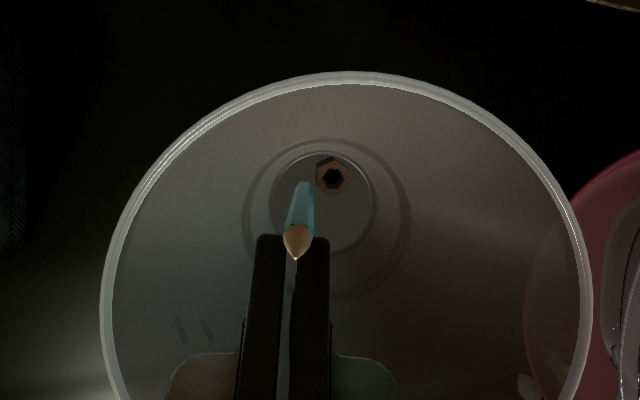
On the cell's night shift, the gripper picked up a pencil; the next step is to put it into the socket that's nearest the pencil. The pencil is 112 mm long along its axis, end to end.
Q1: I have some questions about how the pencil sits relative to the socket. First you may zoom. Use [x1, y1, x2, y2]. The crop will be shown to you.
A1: [260, 130, 380, 250]
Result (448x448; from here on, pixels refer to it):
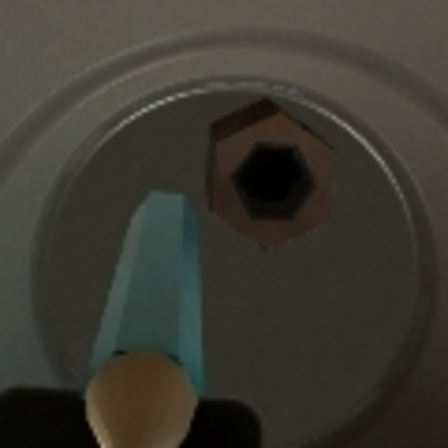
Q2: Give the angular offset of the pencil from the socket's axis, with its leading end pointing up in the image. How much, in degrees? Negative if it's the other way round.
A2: +1
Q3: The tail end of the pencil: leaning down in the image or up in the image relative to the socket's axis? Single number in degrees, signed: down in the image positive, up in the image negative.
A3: +1
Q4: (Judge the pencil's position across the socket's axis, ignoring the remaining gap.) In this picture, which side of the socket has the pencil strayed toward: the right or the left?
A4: It has strayed toward the left.
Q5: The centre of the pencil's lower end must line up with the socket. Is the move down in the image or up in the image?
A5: Up
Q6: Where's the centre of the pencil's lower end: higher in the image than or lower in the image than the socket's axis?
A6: Lower
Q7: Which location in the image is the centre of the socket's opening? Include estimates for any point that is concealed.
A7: (273, 181)
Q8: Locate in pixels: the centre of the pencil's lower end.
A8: (164, 221)
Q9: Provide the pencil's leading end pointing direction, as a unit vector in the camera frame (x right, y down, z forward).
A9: [-0.03, -0.16, 0.99]
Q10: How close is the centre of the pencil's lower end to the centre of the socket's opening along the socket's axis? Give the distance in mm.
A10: Unclear from nearly end-on: roughly 26 to 51 mm. A look from the side would help.
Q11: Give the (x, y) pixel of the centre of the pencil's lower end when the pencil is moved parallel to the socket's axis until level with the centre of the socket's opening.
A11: (165, 191)
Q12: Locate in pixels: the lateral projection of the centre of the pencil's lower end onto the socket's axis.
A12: (289, 209)
